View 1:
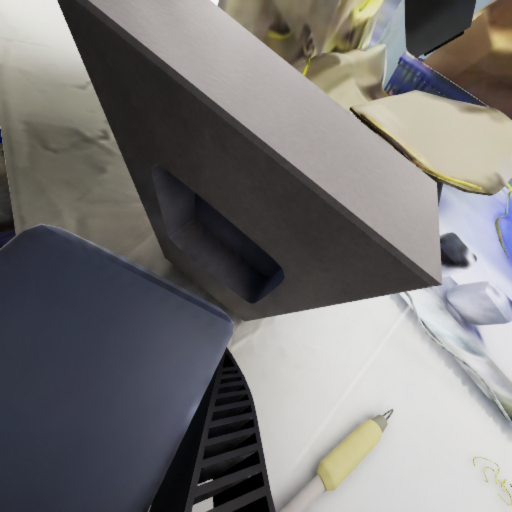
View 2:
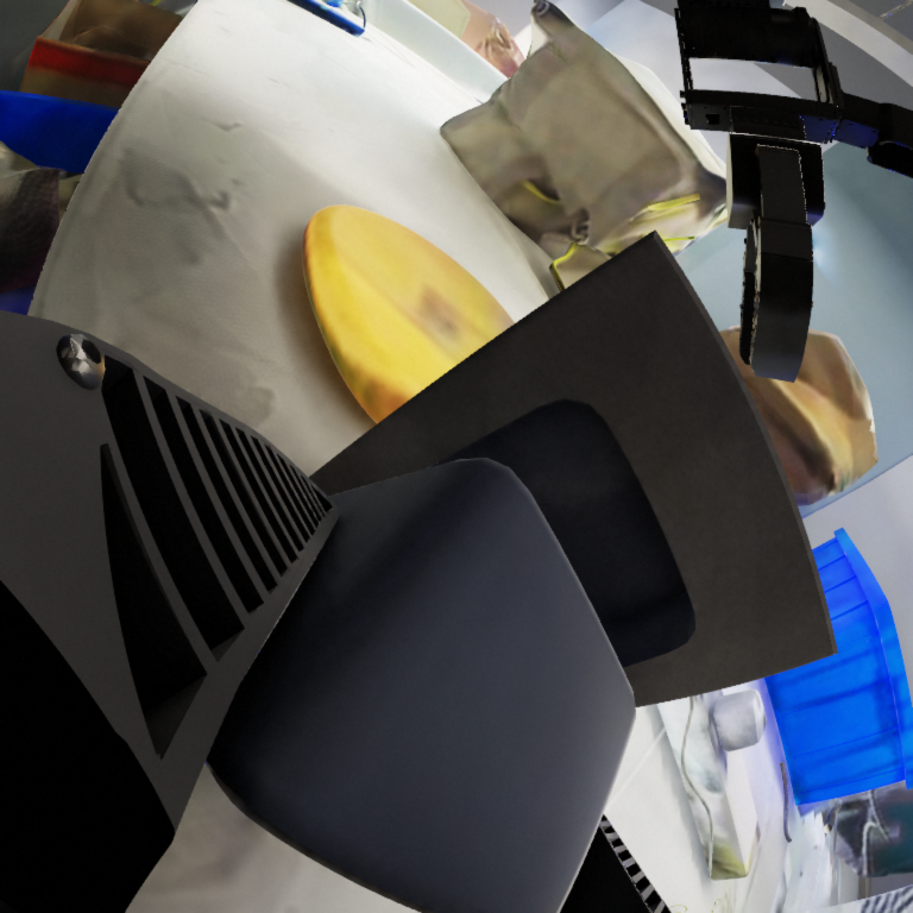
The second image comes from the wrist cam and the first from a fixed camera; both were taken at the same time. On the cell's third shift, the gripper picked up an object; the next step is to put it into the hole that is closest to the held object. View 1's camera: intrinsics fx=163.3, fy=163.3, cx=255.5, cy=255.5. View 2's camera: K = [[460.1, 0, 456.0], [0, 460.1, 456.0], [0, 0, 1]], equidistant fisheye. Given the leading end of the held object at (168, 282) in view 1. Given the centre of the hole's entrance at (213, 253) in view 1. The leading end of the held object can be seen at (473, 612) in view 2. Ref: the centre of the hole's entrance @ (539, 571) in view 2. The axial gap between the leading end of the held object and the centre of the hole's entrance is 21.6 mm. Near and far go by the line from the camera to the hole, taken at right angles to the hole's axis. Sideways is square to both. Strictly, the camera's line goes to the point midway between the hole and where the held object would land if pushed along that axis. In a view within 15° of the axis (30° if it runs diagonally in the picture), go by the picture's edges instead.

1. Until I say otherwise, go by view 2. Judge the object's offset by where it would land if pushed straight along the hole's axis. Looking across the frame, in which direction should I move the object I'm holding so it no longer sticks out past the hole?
To the right.
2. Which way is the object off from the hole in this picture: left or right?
left
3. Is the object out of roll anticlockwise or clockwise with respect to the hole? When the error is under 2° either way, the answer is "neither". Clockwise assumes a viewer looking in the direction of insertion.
Clockwise
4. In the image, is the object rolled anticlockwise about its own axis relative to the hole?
No
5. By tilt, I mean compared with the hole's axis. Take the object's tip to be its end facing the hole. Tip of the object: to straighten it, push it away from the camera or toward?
Away
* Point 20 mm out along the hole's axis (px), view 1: (181, 285)
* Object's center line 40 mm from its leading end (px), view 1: (93, 387)
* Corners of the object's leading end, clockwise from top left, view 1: (23, 209), (122, 255), (222, 309), (250, 328)
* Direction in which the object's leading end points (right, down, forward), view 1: [0.45, -0.83, 0.34]
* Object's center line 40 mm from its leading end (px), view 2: (341, 792)
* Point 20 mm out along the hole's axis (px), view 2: (502, 626)
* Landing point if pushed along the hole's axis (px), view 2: (518, 555)
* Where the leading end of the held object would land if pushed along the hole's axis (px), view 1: (204, 248)
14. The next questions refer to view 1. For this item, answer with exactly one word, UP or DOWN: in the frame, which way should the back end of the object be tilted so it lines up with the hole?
UP
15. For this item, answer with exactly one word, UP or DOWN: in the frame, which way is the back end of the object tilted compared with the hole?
DOWN
